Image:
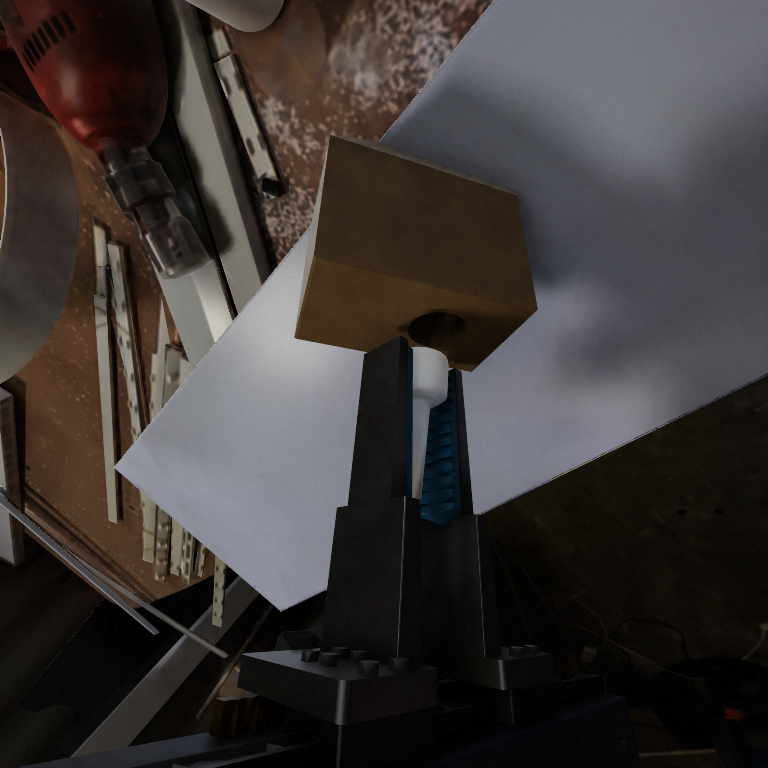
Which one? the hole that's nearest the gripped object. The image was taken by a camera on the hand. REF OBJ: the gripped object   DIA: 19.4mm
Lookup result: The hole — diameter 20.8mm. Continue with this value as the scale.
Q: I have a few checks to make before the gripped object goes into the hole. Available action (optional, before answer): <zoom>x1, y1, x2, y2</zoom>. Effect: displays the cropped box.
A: <zoom>330, 230, 620, 520</zoom>
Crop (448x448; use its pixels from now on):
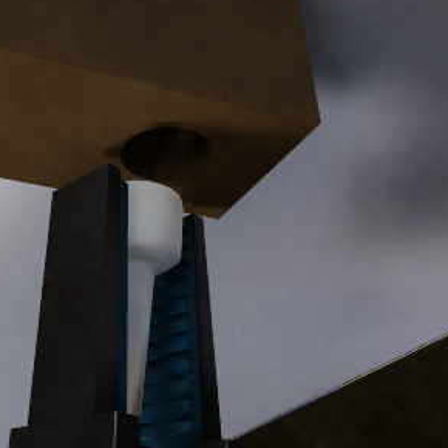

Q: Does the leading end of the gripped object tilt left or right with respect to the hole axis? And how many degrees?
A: Right, 3.5°

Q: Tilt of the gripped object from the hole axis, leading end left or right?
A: Right

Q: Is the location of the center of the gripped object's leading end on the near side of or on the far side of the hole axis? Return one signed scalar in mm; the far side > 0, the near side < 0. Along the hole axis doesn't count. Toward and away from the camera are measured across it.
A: +0.2

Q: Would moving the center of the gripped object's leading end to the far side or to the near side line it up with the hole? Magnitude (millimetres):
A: Near side, 0.2 mm

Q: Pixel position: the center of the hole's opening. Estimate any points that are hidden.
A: (165, 155)

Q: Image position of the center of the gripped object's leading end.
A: (138, 201)

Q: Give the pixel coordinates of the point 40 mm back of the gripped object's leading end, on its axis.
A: (129, 383)

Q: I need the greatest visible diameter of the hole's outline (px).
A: 93 px

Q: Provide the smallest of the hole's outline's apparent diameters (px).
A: 53 px

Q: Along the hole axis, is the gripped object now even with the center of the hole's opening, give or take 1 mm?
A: No

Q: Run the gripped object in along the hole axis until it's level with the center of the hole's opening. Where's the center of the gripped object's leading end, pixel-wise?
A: (137, 157)

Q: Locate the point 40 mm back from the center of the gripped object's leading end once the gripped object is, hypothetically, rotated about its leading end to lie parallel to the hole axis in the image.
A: (141, 381)
